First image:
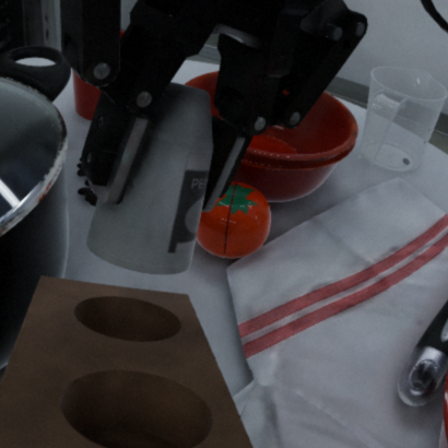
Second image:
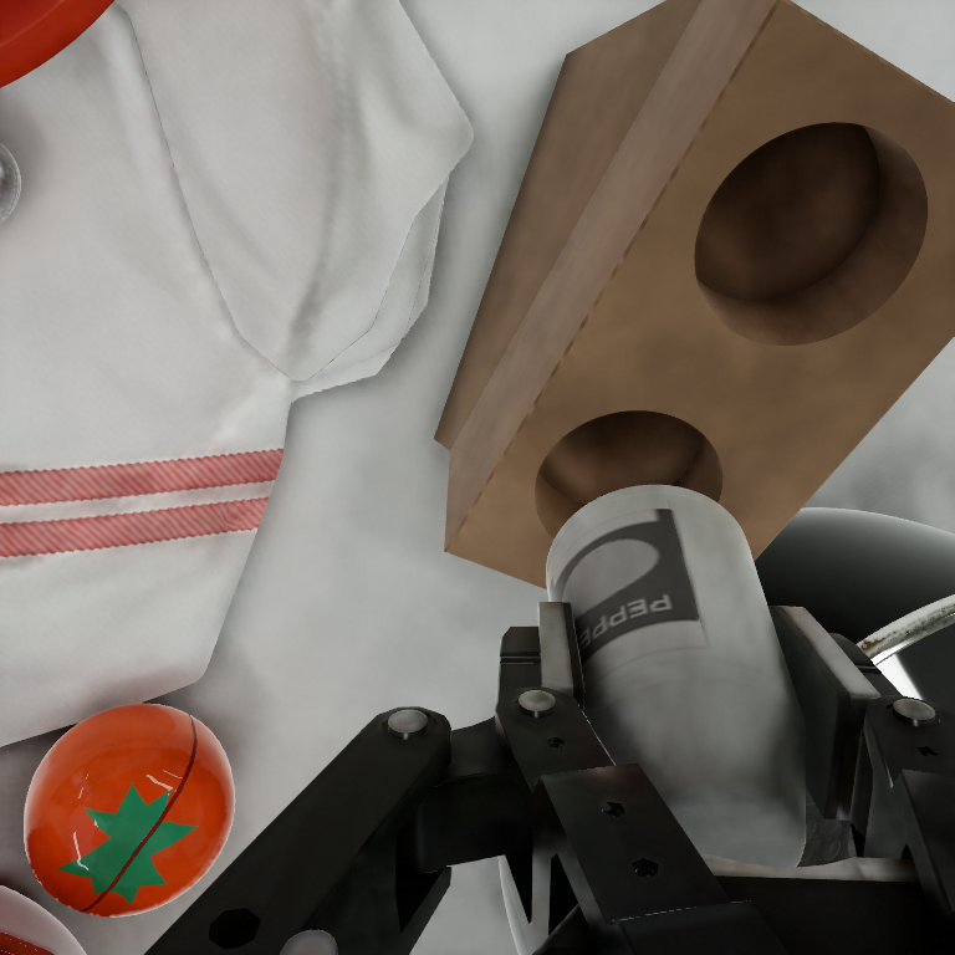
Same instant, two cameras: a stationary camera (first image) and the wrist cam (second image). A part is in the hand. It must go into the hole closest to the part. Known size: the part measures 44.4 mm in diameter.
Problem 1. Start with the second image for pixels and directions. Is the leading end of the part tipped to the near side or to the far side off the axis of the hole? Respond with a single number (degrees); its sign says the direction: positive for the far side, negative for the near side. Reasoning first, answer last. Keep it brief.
If it were straight, the part would be seen about 42° from end-on
It's seen about 38° from end-on
Its back end leans 42 - 38 = 4° to the near side, so its leading end points to the far side
So: 4
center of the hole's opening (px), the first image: (127, 317)
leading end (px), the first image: (138, 252)
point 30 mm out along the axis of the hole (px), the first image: (138, 251)
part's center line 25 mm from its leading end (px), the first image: (151, 195)
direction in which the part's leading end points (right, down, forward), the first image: [-0.20, 0.96, 0.17]
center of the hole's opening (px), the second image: (627, 491)
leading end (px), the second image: (646, 569)
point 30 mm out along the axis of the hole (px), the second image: (647, 571)
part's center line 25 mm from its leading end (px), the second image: (664, 646)
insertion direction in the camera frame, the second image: [0.01, -0.57, 0.82]
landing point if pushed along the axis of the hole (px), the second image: (627, 491)
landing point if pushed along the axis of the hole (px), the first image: (127, 316)
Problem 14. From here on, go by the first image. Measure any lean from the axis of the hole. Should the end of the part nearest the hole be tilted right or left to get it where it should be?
right
